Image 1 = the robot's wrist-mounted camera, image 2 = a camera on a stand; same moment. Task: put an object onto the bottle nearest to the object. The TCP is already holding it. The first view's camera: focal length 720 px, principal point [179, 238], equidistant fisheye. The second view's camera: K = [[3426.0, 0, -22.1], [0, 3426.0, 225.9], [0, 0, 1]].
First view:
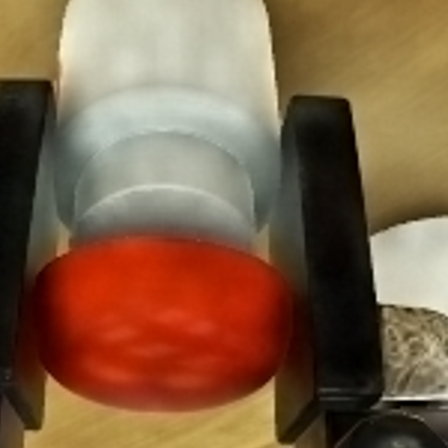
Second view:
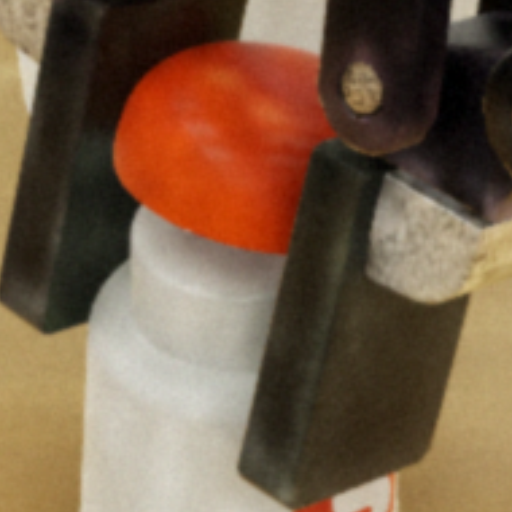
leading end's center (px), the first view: [161, 298]
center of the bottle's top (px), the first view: [163, 258]
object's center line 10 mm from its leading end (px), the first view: [159, 381]
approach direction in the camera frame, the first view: [-0.01, -0.73, 0.68]
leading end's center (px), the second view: [260, 184]
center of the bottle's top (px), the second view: [241, 227]
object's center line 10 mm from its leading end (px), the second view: [279, 94]
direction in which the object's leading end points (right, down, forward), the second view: [-0.15, 0.87, 0.47]
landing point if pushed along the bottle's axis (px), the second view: [259, 217]
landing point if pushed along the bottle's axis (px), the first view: [162, 271]
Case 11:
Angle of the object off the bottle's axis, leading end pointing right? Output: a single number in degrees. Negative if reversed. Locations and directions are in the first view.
1
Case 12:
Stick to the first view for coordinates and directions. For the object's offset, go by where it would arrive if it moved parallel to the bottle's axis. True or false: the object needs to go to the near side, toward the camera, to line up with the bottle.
True
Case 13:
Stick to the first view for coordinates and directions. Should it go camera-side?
Yes.
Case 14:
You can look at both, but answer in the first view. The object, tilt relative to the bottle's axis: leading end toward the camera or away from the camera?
toward
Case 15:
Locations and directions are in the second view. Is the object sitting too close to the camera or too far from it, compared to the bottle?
Too far
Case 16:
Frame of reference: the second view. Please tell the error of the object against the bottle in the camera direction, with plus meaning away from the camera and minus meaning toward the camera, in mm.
+2 mm
